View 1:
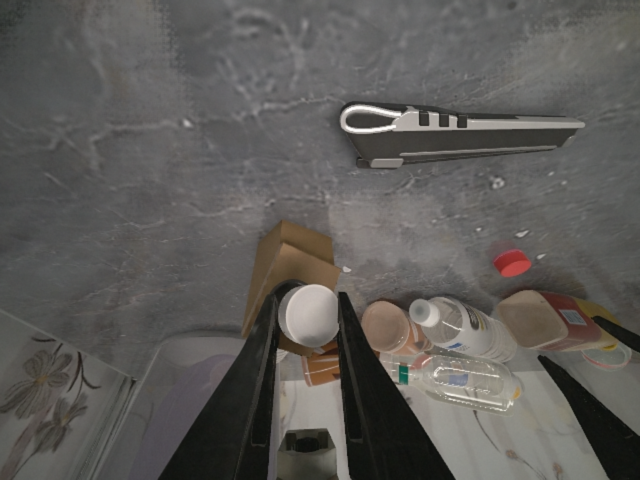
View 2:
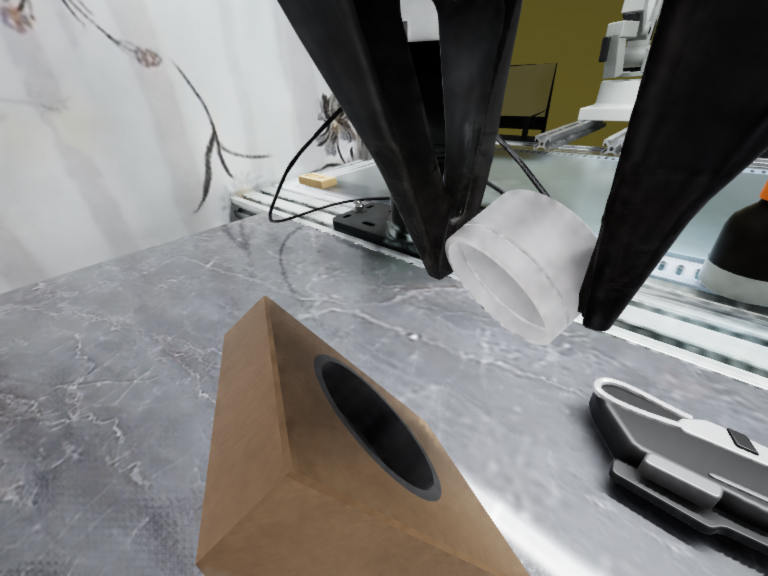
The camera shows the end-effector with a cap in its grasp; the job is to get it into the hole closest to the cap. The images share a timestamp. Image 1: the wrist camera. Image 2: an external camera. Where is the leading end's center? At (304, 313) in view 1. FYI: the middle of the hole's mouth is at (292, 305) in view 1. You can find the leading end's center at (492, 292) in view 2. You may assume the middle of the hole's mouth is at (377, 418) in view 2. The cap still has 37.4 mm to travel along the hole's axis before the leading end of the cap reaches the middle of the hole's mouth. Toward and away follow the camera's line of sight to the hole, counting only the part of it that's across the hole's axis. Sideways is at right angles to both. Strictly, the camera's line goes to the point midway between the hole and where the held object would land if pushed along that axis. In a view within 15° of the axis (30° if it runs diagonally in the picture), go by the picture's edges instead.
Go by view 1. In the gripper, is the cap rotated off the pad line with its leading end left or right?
Left
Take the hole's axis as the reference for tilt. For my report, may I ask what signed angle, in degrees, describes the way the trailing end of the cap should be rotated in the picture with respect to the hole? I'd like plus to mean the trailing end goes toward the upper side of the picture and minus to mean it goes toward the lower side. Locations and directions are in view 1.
-6°
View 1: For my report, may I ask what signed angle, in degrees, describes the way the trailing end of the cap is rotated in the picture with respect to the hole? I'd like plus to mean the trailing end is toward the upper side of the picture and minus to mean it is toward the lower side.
+6°
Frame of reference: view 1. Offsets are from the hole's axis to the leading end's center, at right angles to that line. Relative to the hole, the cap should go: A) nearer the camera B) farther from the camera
B
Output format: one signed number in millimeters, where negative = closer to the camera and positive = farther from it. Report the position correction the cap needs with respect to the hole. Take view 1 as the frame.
2.0
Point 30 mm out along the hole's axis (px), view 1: (304, 311)
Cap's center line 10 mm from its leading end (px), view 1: (310, 314)
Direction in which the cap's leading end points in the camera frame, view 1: [-0.37, 0.25, 0.90]
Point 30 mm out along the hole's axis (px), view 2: (475, 321)
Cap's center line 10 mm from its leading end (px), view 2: (524, 263)
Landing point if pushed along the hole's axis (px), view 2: (372, 411)
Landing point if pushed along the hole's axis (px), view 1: (289, 305)
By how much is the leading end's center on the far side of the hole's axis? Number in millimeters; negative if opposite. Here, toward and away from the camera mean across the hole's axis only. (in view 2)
1.1
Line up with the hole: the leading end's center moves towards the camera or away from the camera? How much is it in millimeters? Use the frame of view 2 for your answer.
Towards, 1.1 mm
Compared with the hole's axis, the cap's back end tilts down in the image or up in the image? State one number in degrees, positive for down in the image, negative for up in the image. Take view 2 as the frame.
3
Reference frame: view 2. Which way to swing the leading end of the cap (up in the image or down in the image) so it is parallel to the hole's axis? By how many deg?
Down, 3°
